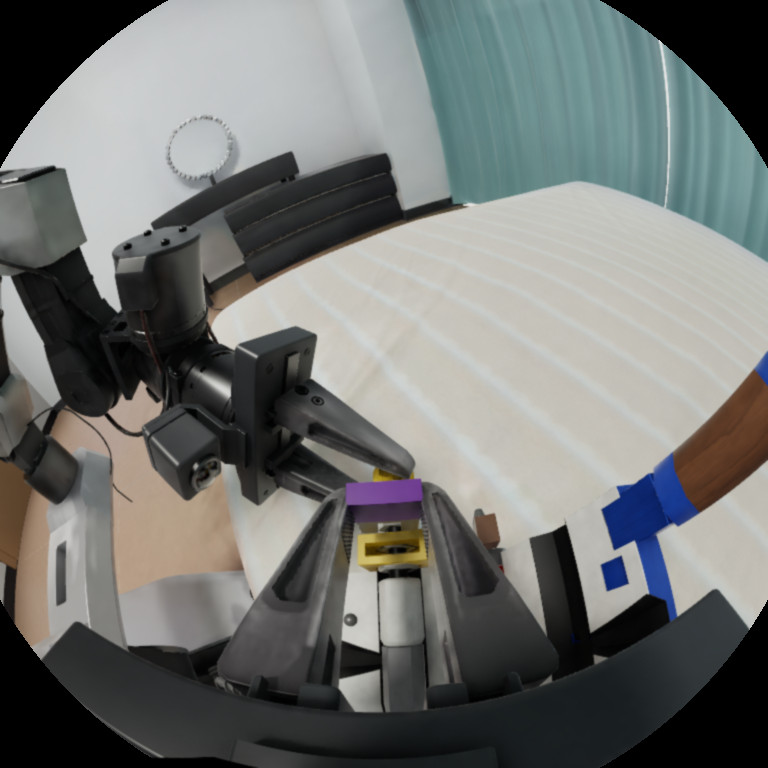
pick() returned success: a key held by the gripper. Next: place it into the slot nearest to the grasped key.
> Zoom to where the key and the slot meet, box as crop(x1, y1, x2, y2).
crop(320, 470, 450, 600)
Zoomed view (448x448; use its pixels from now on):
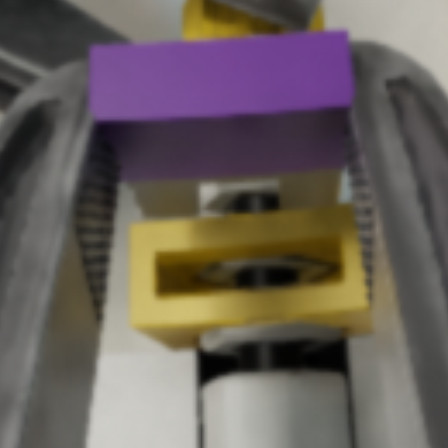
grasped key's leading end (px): [240, 206]
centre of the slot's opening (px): [247, 268]
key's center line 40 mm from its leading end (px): [221, 86]
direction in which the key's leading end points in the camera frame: [0.06, 0.69, 0.72]
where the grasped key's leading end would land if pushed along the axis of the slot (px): [252, 220]

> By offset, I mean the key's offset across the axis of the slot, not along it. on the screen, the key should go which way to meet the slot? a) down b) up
a

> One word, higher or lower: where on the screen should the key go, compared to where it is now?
lower

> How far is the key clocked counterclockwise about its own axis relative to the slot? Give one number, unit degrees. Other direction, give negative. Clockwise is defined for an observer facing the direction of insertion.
1

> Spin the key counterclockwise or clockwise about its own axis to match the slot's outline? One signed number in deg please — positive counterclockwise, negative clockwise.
-1

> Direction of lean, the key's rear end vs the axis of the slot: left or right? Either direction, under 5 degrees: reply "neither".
right

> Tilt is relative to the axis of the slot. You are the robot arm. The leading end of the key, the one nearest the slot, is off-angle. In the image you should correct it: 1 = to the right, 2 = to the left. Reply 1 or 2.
1

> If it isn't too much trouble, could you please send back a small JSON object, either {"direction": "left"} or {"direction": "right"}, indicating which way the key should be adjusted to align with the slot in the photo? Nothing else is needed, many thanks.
{"direction": "left"}

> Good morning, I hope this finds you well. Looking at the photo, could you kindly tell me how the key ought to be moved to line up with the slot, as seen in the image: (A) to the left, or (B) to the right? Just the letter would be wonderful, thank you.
A

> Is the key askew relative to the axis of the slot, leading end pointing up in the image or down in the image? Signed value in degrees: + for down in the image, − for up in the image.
0

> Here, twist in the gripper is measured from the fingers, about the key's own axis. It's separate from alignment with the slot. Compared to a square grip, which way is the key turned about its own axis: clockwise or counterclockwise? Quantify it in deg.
counterclockwise, 1 degree
